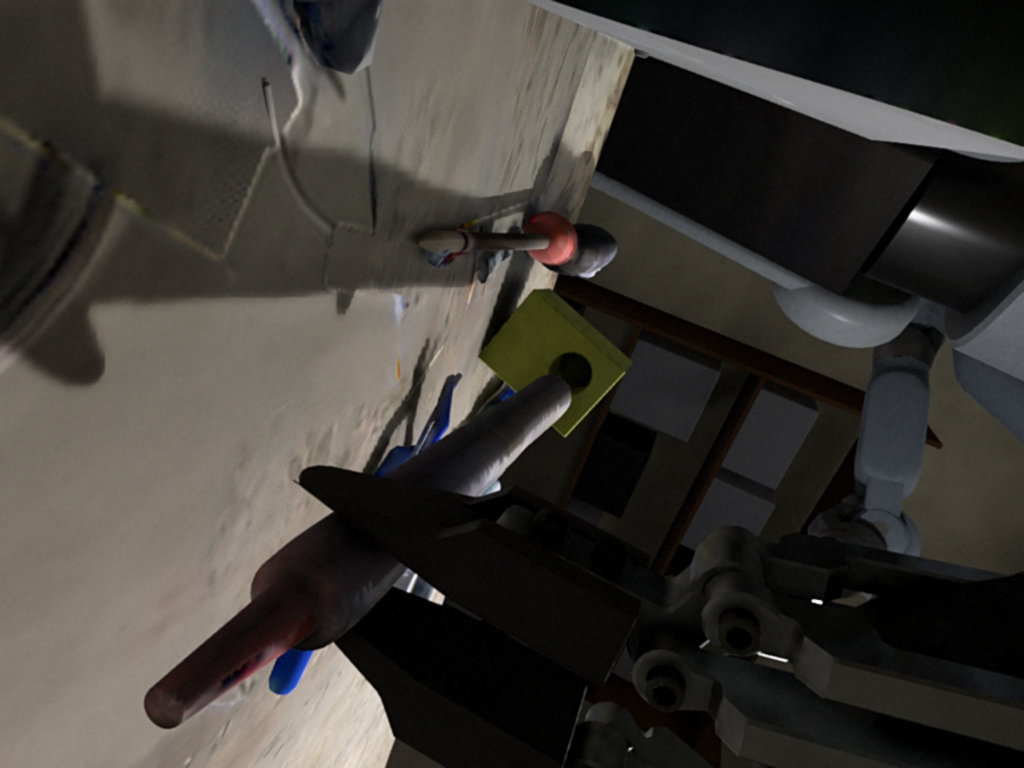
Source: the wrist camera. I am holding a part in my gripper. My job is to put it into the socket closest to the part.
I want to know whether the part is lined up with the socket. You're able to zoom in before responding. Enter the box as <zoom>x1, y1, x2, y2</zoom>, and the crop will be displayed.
<zoom>500, 330, 620, 450</zoom>
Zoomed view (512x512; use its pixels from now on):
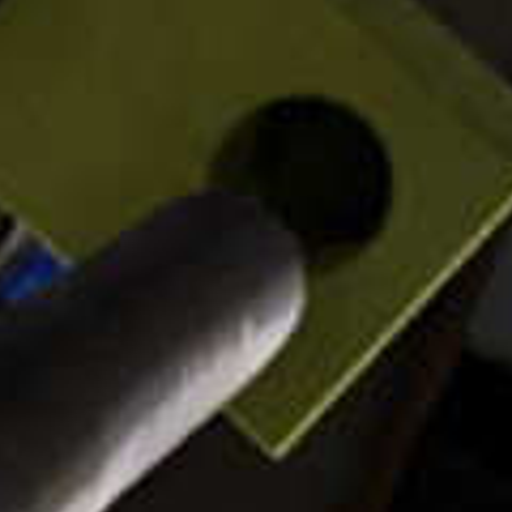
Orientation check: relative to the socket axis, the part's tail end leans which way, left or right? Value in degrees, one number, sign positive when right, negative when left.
-1
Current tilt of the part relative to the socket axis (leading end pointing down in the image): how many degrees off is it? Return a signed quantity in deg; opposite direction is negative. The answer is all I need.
-1
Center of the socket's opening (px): (296,187)
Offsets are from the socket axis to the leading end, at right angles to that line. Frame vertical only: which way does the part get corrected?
Toward the top
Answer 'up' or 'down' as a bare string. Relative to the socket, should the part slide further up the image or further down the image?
up
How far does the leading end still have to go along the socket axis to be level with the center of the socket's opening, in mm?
Unclear from nearly end-on: probably 10 to 40 mm. A look from the side would help.
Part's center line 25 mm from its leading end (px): (144,336)
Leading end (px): (210,282)
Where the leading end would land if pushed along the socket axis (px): (278,227)
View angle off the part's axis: 17°
